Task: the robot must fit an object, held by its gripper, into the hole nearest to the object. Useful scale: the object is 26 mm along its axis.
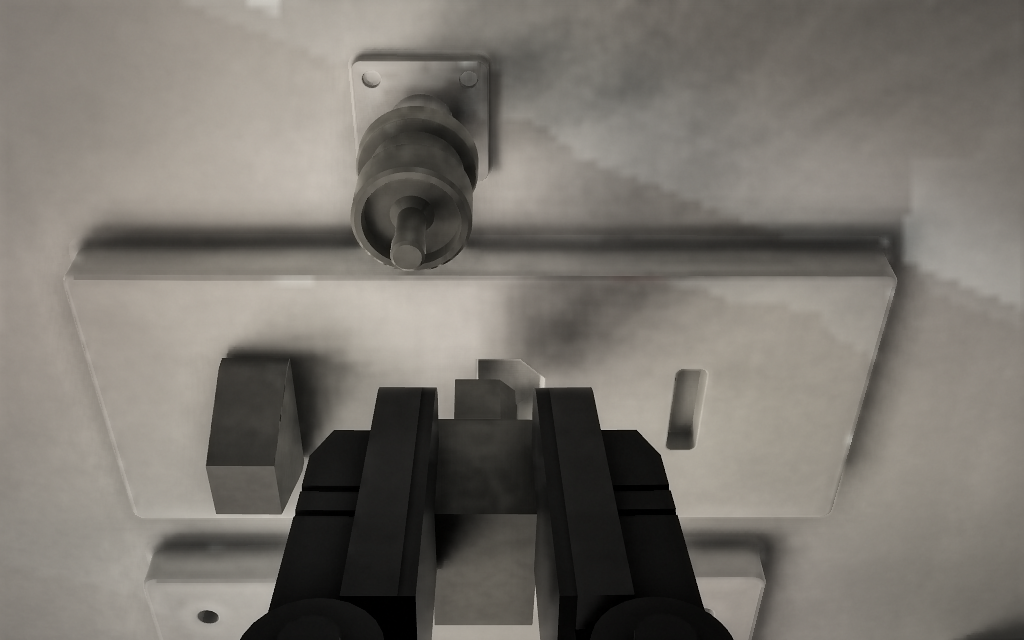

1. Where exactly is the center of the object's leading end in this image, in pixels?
(484,423)
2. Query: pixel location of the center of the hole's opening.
(510,407)
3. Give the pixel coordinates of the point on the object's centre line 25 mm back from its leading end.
(484,567)
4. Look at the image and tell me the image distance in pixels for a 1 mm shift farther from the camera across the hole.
4.9
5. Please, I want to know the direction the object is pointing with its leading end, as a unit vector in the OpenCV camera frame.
[-0.02, -0.62, 0.79]
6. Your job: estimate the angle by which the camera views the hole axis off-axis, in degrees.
42 deg
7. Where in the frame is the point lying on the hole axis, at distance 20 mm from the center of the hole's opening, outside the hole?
(511,505)
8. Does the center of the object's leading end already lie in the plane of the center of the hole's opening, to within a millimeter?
no
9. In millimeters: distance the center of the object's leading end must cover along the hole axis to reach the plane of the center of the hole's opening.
11.3 mm
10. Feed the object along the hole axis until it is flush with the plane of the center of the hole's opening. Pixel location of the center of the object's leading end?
(485,371)
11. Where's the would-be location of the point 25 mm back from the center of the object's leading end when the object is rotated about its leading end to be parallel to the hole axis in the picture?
(483,565)
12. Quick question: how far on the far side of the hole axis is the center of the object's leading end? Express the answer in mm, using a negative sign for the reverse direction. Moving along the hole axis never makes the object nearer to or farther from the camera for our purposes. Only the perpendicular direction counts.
-7.1
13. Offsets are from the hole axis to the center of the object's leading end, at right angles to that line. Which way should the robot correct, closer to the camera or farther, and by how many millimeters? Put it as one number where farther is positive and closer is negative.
+7.1 mm
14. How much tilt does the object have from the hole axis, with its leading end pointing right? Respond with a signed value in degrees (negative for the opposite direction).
0
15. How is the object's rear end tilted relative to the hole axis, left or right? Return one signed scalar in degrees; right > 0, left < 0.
0
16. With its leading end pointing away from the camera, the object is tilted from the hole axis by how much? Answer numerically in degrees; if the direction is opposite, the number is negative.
-1
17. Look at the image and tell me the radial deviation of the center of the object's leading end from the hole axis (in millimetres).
8.0 mm
